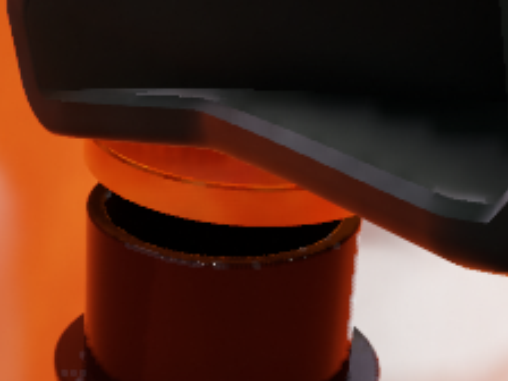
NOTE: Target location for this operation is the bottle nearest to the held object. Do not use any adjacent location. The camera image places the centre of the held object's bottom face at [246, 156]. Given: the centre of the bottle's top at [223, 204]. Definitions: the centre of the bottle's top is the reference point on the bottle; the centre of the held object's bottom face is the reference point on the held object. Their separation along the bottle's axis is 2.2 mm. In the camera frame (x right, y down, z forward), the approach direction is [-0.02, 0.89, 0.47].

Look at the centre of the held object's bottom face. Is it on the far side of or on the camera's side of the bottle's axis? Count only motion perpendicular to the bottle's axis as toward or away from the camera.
far side
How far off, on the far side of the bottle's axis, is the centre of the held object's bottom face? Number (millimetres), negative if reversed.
6
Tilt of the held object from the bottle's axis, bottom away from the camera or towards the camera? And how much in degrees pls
away, 1 deg
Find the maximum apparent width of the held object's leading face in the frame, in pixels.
329 px
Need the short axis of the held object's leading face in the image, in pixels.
132 px
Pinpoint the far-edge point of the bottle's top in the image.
[227, 151]
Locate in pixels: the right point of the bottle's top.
[364, 211]
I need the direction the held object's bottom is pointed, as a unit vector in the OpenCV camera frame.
[-0.03, 0.88, 0.48]
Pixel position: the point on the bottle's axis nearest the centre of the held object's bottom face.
[225, 181]
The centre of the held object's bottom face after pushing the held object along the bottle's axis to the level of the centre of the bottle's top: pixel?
[245, 179]
